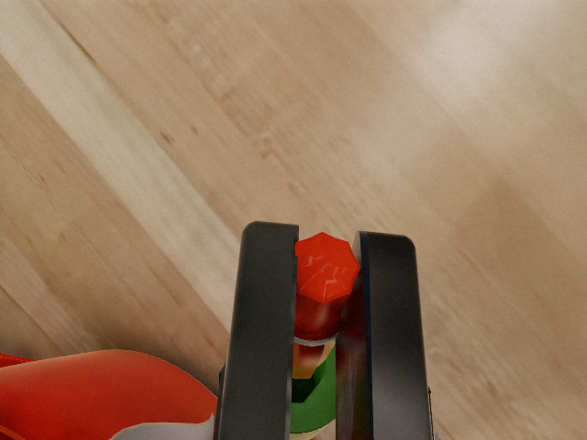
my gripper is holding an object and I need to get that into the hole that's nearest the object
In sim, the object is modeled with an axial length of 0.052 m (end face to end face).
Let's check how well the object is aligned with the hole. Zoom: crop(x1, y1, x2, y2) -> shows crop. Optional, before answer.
crop(230, 240, 430, 440)
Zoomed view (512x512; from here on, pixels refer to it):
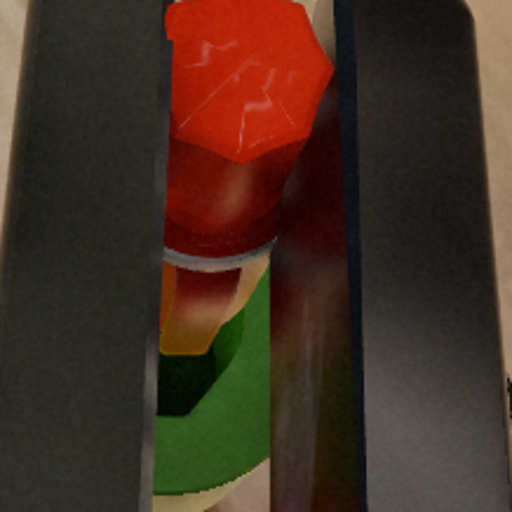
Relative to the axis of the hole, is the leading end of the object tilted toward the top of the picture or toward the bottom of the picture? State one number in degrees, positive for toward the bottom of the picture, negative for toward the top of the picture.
-2
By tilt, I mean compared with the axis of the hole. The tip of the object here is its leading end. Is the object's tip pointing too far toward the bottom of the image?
No
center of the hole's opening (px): (165, 326)
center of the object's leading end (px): (181, 266)
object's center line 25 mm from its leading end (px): (202, 199)
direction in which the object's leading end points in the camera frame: [-0.04, 0.33, 0.94]
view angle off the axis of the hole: 9°
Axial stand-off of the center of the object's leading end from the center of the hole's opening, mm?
Unclear when looking along the axis: probably 22 to 39 mm. A look from the side would help.
